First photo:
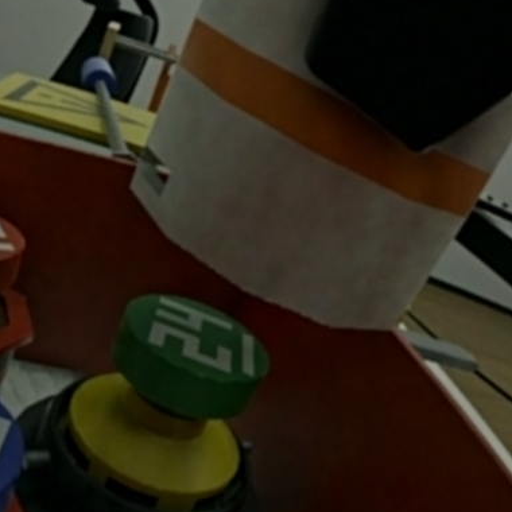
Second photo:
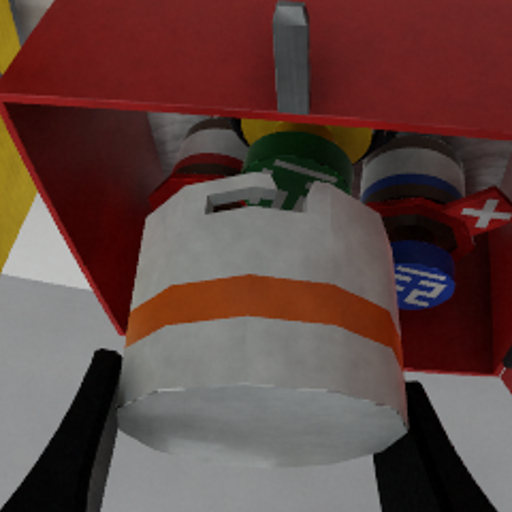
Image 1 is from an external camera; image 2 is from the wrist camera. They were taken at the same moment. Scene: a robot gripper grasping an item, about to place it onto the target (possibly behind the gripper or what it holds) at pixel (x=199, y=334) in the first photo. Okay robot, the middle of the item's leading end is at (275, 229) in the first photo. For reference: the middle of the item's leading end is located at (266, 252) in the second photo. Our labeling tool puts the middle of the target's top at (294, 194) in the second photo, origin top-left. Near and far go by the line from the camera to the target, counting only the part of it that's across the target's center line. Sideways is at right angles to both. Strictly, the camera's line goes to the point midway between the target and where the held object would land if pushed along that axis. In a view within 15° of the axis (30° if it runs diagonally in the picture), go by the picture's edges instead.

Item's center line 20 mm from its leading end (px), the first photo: (318, 146)
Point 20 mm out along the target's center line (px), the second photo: (283, 251)
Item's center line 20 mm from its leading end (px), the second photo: (263, 322)
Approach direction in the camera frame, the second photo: [0.13, -0.74, 0.66]
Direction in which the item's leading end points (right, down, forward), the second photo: [-0.01, -0.75, 0.66]
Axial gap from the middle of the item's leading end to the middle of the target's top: 26.0 mm
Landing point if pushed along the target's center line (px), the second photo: (281, 175)
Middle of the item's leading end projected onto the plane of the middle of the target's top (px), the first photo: (228, 334)

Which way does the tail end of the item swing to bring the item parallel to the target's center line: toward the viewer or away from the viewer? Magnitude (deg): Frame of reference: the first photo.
7° away

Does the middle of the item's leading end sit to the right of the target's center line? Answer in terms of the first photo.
Yes

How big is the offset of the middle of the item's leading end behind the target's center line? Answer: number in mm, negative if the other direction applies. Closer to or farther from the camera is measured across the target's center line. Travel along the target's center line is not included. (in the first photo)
+6.6

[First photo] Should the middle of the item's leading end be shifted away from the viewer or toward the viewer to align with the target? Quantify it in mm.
6.6 mm toward

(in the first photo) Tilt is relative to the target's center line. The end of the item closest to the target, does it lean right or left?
It leans left.

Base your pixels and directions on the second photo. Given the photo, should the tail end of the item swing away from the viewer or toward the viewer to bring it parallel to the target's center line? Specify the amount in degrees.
1° away

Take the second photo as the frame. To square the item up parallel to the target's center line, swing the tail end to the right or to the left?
Left

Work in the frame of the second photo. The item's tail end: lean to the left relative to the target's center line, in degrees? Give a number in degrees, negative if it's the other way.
-8
